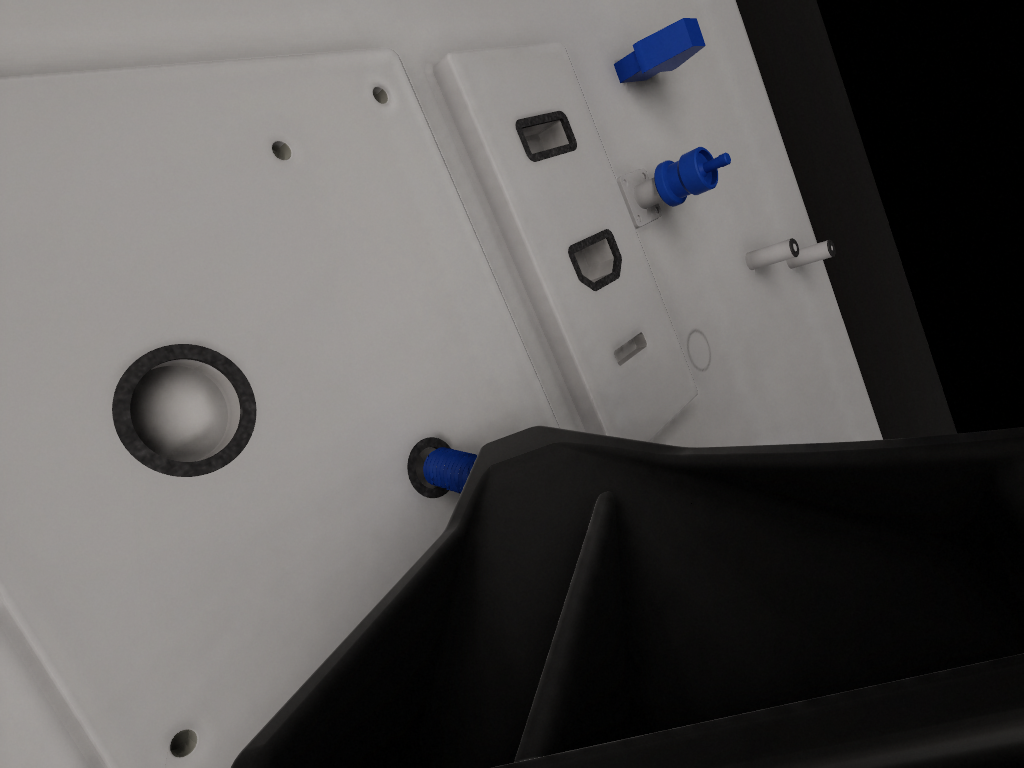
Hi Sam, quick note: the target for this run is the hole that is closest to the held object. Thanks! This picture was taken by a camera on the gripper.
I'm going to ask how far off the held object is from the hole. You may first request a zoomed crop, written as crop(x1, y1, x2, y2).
crop(400, 420, 500, 520)
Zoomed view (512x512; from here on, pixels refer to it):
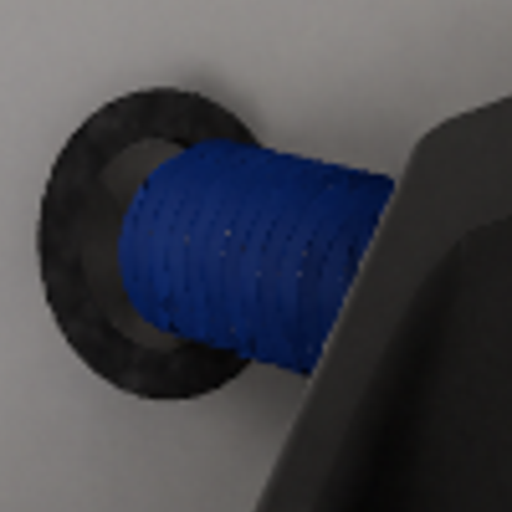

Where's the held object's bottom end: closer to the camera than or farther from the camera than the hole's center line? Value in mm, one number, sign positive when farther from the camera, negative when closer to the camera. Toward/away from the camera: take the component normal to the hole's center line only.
-0.1

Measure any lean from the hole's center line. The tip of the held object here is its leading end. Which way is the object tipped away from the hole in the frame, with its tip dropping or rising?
rising

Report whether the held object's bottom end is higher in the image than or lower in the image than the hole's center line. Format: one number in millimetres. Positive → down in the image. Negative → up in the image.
-0.1

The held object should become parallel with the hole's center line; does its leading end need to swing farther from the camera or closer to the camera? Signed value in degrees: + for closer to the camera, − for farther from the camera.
3

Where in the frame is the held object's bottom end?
(202, 237)

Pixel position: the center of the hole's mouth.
(169, 243)

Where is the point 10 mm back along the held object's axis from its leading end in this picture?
(346, 276)

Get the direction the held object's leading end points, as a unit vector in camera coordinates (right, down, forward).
[-0.64, -0.05, 0.77]

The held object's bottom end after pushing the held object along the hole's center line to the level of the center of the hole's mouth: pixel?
(168, 240)

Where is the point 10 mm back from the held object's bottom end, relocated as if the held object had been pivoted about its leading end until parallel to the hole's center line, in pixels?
(356, 220)

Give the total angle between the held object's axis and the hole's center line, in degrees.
12
